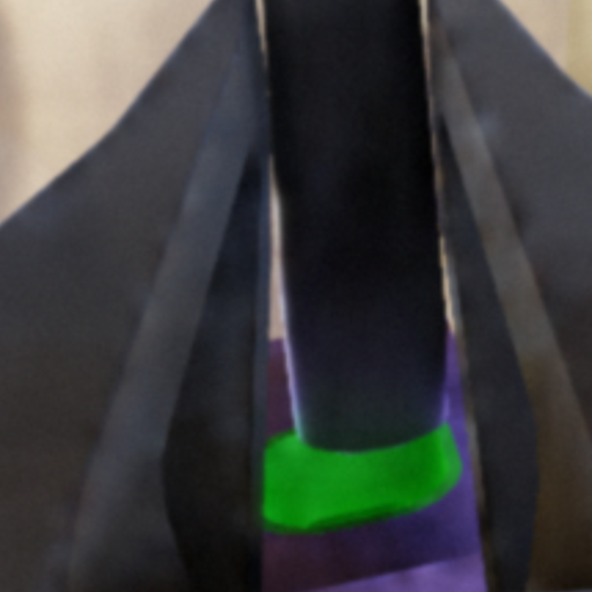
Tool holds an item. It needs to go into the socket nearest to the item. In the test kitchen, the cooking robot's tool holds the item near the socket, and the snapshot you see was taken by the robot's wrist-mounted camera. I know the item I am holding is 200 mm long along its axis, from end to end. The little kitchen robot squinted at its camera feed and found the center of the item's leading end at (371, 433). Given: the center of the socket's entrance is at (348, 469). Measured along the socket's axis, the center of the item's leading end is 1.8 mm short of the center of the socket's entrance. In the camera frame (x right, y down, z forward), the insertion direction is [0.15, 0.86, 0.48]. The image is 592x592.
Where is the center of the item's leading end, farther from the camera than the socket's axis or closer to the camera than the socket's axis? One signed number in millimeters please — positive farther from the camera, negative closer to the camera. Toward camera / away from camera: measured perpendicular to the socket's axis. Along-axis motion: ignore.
3.2
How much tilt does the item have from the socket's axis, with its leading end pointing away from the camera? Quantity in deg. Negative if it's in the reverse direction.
2
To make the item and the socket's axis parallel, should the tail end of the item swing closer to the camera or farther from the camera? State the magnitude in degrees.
2 degrees farther
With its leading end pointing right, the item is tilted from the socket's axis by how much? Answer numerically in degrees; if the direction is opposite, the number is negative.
-5
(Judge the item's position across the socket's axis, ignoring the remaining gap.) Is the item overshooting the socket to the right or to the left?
right
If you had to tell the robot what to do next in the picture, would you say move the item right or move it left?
I'd say move it left.
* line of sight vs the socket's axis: 45 degrees
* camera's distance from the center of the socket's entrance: 15.4 cm
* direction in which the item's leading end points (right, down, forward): [0.06, 0.86, 0.51]
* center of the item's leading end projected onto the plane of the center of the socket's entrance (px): (374, 444)
